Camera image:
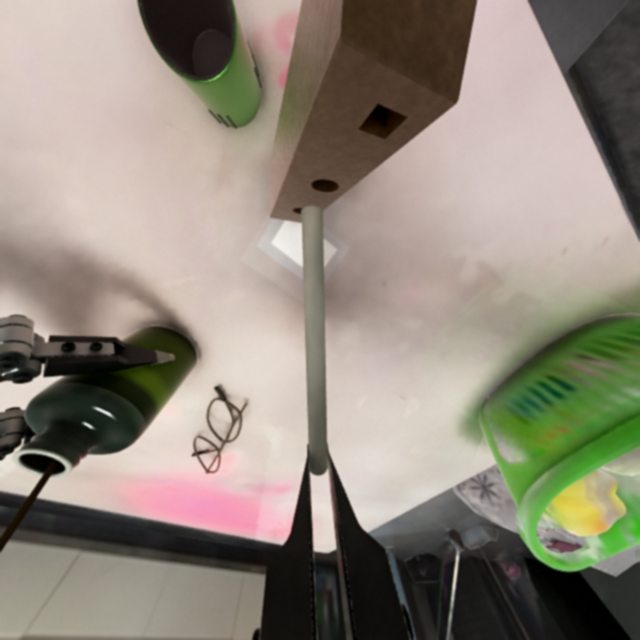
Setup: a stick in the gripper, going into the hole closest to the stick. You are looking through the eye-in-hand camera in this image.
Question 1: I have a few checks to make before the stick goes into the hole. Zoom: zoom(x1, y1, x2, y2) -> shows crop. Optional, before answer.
zoom(230, 150, 360, 280)
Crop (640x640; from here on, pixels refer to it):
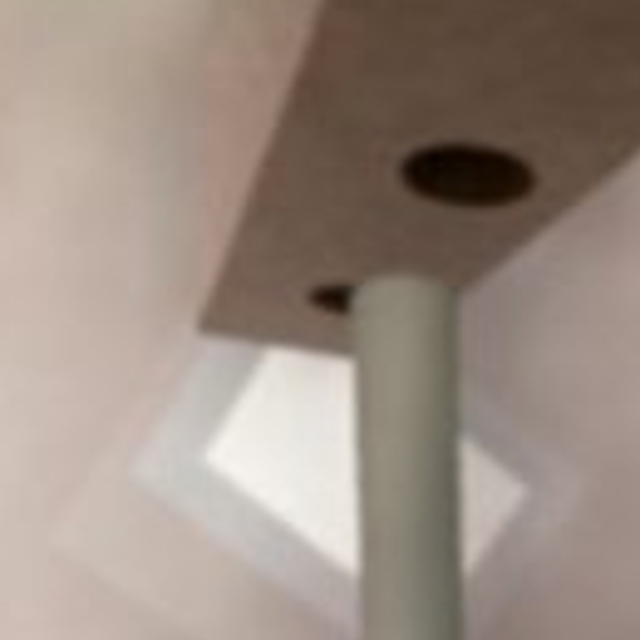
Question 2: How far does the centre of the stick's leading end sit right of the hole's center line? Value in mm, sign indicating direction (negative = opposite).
-4.1
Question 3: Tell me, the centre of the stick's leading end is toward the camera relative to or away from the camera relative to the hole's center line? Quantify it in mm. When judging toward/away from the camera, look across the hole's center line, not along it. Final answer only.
Away, 1.8 mm
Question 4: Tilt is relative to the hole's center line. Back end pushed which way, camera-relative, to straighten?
Away from the camera.
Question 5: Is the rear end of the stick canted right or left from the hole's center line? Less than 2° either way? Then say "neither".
Right
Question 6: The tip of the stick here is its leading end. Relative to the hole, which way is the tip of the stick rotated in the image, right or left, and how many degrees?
Left, 5 degrees
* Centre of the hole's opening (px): (468, 177)
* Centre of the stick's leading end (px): (403, 295)
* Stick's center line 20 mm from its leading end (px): (410, 570)
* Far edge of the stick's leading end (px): (404, 318)
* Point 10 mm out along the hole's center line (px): (457, 330)
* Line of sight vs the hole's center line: 68°
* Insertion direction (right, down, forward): [0.07, -0.97, -0.22]
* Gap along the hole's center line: 7.4 mm
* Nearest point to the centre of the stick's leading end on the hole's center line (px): (460, 292)
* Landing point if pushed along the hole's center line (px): (410, 183)
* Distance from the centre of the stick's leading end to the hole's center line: 4.5 mm
